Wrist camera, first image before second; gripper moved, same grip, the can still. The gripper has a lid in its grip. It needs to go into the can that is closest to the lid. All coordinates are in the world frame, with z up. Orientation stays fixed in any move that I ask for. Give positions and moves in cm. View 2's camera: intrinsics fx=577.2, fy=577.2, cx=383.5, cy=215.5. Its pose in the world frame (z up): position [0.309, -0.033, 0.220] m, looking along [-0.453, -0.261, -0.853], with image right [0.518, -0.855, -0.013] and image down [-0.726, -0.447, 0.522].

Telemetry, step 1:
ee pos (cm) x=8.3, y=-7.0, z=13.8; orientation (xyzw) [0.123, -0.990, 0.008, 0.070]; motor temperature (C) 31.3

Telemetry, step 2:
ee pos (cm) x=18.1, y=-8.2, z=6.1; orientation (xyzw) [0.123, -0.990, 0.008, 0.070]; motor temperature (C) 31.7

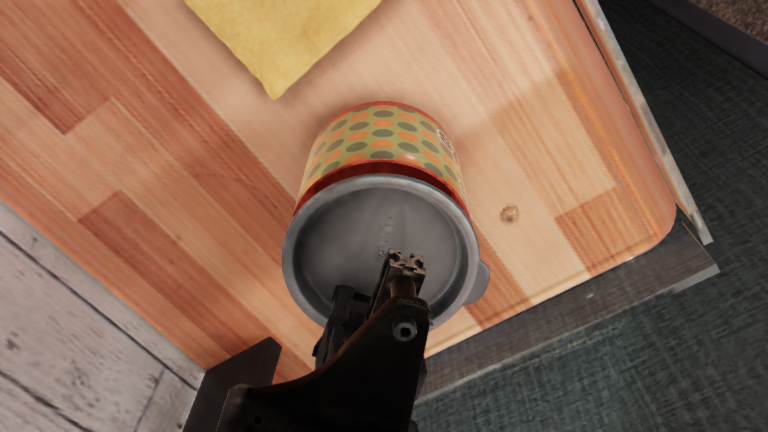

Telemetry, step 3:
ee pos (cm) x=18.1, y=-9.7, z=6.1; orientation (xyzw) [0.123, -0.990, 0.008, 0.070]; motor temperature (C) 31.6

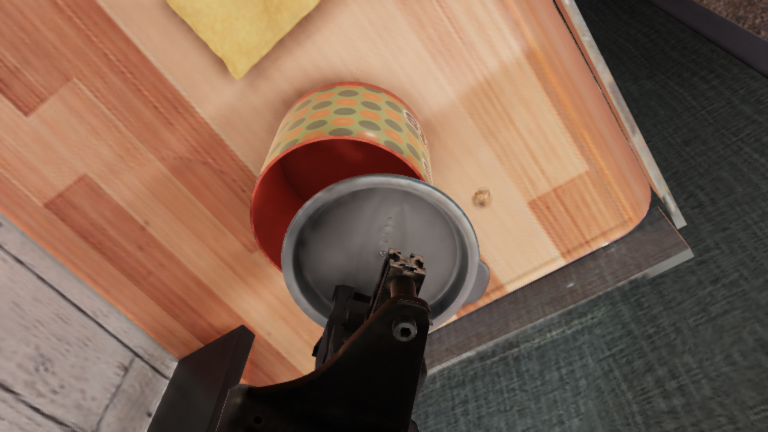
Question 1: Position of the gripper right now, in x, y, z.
x=18.1, y=-9.7, z=6.1

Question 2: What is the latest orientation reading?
[0.123, -0.990, 0.008, 0.070]

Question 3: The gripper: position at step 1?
x=8.3, y=-7.0, z=13.8
